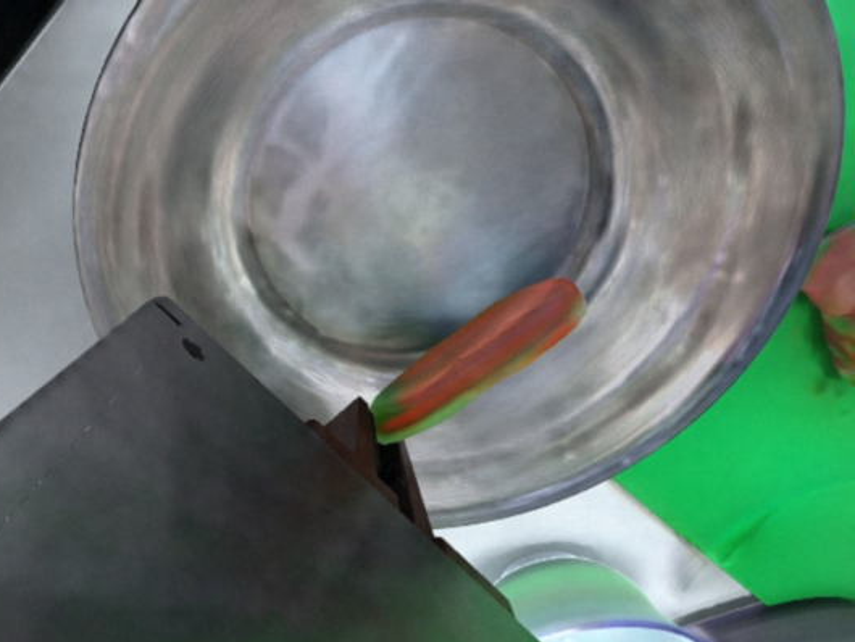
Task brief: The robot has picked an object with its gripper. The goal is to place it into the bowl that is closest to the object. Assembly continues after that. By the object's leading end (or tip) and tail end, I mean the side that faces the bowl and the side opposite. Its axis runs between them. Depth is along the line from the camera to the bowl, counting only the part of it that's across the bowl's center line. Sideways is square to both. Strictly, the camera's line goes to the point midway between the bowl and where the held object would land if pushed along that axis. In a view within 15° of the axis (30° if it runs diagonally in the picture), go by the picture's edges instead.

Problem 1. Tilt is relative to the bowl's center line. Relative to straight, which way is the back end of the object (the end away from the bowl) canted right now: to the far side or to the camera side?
Far side

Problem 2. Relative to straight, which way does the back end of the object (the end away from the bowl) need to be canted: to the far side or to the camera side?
Camera side

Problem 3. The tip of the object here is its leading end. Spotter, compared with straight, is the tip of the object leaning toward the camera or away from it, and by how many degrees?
Toward the camera, 4°

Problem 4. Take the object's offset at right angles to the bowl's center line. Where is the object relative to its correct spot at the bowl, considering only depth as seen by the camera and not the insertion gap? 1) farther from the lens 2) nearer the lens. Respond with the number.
1

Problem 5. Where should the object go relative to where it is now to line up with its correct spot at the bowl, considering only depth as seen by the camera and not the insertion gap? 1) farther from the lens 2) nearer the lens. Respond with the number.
2

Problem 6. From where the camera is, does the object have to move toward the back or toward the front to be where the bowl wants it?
front

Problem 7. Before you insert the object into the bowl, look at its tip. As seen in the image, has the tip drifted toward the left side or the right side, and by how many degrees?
The right side, 5 degrees

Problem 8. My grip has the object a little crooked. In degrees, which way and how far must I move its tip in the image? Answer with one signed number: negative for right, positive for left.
5°

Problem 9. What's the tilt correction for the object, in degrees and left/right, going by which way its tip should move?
5° left
